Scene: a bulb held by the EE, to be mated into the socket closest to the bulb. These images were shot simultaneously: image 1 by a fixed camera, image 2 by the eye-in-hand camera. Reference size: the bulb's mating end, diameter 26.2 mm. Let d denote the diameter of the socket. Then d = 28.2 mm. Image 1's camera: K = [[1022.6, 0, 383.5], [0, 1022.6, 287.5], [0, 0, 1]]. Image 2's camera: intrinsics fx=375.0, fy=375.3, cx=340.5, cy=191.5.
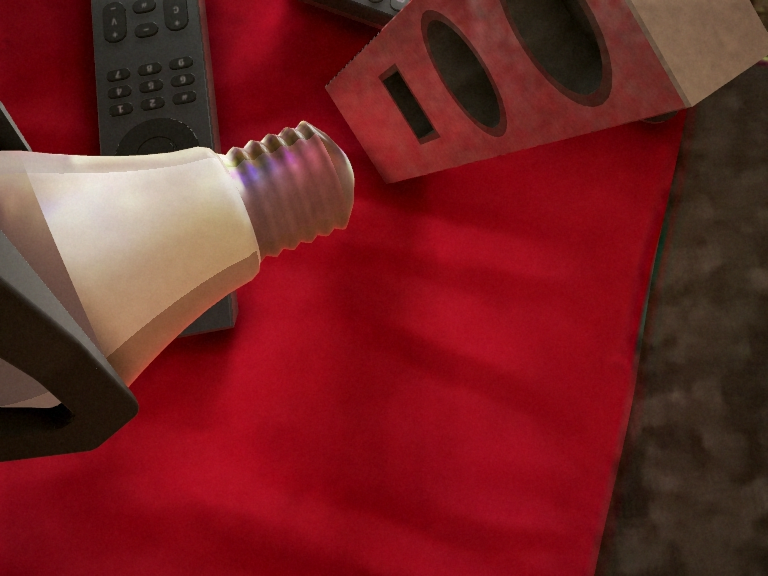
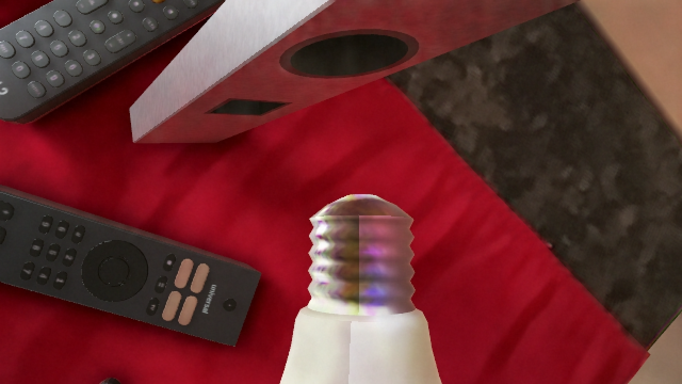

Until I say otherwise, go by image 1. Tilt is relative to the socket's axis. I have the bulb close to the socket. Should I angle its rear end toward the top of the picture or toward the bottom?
Bottom
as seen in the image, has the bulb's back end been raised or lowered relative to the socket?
it's been raised.
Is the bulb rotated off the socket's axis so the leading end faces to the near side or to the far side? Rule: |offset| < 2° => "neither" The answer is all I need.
far side
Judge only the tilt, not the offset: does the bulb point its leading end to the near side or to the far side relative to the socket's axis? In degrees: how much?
5° to the far side
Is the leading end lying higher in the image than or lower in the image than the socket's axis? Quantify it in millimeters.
3.0 mm lower
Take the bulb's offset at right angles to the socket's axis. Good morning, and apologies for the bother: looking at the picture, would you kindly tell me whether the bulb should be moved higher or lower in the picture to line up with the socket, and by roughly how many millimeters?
Higher, by 3.0 mm
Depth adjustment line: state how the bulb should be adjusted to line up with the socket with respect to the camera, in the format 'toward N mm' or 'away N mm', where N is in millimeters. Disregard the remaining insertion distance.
toward 3.9 mm
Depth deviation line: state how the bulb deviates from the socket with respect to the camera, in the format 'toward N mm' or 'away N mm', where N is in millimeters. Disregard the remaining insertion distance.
away 3.9 mm
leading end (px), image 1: (346, 166)
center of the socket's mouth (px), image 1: (462, 74)
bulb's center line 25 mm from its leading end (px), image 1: (245, 205)
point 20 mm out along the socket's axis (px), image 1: (391, 121)
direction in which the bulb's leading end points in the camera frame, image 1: [0.89, -0.38, 0.24]
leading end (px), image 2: (361, 196)
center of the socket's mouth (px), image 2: (349, 58)
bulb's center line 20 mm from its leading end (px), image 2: (361, 276)
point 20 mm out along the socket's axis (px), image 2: (357, 140)
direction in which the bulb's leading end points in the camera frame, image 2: [0.01, -0.99, 0.16]
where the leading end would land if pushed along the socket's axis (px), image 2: (348, 64)
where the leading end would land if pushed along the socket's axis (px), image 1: (465, 89)
